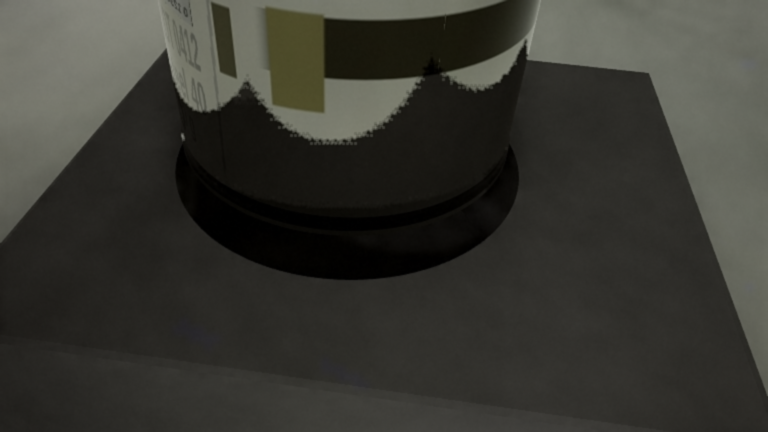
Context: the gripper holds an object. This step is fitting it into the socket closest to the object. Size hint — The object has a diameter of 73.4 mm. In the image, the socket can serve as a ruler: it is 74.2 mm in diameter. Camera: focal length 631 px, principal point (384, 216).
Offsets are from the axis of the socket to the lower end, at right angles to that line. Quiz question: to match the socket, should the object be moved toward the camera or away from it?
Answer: Toward it
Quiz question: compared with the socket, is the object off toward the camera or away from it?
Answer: Away from it
